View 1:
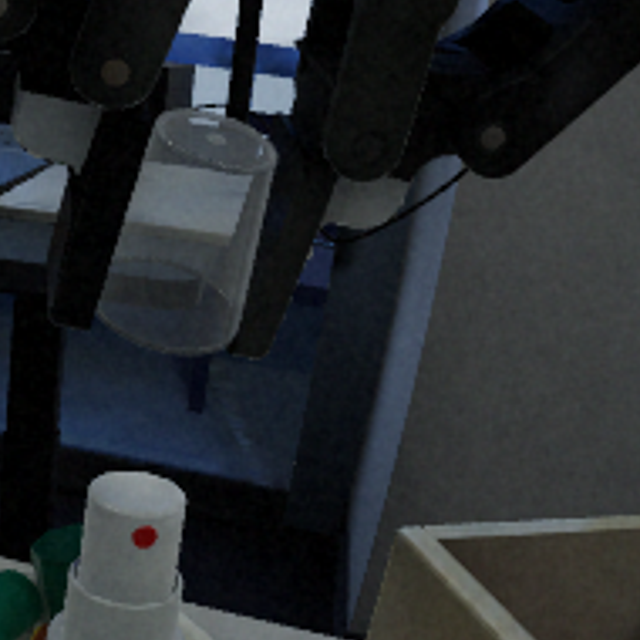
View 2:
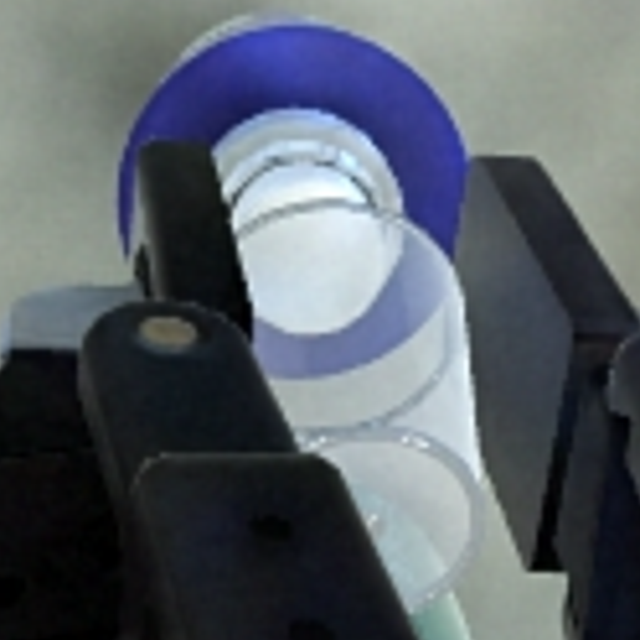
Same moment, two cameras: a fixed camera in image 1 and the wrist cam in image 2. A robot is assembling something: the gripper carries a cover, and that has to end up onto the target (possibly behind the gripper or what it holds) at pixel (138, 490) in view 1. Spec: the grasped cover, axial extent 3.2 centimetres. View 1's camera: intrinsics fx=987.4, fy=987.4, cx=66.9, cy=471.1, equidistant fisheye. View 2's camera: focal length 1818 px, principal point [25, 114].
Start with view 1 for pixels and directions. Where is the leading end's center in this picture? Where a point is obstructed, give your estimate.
[163, 305]

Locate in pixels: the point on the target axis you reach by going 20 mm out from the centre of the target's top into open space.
[152, 385]

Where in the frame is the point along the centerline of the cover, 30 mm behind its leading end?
[214, 146]

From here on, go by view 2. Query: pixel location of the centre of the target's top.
[309, 258]

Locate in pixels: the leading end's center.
[324, 319]

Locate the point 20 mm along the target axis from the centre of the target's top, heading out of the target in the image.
[317, 288]

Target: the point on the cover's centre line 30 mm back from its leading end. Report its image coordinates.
[364, 517]

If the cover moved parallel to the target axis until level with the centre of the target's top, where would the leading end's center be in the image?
[308, 262]

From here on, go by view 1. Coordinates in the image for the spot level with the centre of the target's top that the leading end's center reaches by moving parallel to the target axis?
[138, 491]

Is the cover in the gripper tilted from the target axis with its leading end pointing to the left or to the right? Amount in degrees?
left, 9 degrees

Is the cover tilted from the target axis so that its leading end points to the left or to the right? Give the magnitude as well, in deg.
left, 9 degrees

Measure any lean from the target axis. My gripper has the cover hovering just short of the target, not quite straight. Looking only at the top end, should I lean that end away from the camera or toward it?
Away from the camera.

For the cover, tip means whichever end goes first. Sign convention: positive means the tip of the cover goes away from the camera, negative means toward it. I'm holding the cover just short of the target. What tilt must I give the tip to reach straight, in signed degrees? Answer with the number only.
-19

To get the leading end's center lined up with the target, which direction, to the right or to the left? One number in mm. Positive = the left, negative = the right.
0.1

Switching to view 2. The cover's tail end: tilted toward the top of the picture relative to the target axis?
no

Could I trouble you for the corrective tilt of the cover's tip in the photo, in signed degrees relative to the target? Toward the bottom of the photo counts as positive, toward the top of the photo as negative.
+20°
